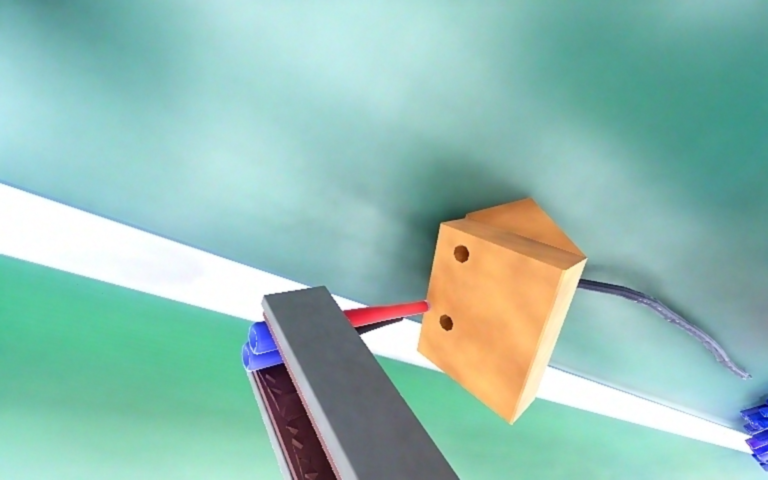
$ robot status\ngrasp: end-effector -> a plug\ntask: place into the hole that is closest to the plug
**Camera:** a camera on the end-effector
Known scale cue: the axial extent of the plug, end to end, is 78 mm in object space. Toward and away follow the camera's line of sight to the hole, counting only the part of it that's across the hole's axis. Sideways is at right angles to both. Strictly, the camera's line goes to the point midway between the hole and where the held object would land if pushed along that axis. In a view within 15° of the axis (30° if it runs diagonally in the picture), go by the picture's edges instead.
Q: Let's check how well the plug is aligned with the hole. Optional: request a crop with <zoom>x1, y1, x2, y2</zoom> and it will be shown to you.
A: <zoom>370, 230, 490, 350</zoom>
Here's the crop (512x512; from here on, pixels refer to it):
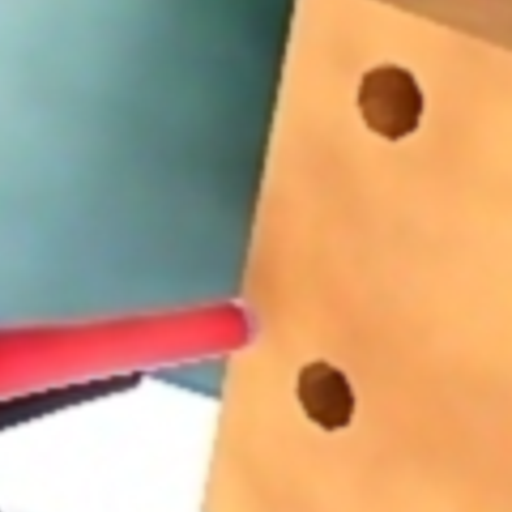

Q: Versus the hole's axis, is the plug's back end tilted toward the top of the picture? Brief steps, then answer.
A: Leading end at (249, 322)
30 mm back along its center line: (34, 371)
If it were straight, that would be at (35, 416)
The difference has a component of 40.3 px toward the top of the picture
At about 11.26 px/mm, that's 40.3 / 11.26 = 3.6 mm
Its back end leans asin(3.6 / 30) = 7° that way, so its leading end points toward the bottom of the picture
Answer: yes

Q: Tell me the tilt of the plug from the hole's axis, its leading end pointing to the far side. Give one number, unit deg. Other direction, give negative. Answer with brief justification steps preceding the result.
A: Leading end at (249, 322)
30 mm back along its center line: (34, 371)
If it were straight, that would be at (35, 416)
The difference has a component of 14.4 px to the near side
At about 6.46 px/mm, that's 14.4 / 6.46 = 2.2 mm
Its back end leans asin(2.2 / 30) = 4° that way, so its leading end points to the far side
Answer: 4

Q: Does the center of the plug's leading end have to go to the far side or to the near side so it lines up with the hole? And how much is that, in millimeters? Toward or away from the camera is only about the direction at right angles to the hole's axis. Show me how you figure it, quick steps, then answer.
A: Leading end at (249, 322), hole at (325, 395)
Gap along the axis ≈ 1.6 mm
Pushed straight in, it lands at (259, 318)
Its miss has a component of 24.3 px to the far side
Scale that way ≈ 6.85 px/mm
Offset = 24.3 / 6.85 = 3.5 mm
Answer: near side, 3.5 mm

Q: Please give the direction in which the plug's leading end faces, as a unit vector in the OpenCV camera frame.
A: [0.75, -0.01, 0.67]
